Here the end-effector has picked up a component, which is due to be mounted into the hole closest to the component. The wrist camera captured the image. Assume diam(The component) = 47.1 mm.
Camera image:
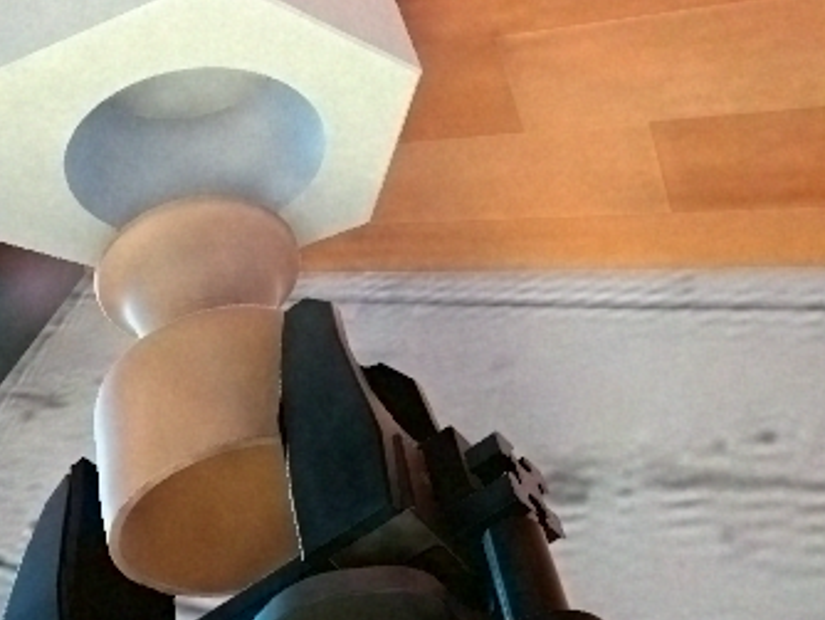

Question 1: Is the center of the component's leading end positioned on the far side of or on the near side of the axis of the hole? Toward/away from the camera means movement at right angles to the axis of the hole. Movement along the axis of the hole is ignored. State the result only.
Far side
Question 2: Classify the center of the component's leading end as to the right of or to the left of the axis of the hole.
Left
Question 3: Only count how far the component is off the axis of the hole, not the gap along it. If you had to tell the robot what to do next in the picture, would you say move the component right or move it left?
I'd say move it right.
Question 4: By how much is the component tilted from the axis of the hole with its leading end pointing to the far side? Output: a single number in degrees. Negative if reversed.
9.5
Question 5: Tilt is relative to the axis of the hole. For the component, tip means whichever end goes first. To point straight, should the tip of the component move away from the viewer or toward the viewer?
toward
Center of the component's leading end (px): [198, 270]
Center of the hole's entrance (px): [196, 161]
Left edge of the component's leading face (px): [95, 290]
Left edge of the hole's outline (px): [65, 180]
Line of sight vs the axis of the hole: 50.5 degrees
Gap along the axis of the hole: 4 mm
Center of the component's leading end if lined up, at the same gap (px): [199, 177]
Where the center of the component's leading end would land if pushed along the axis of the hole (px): [196, 255]
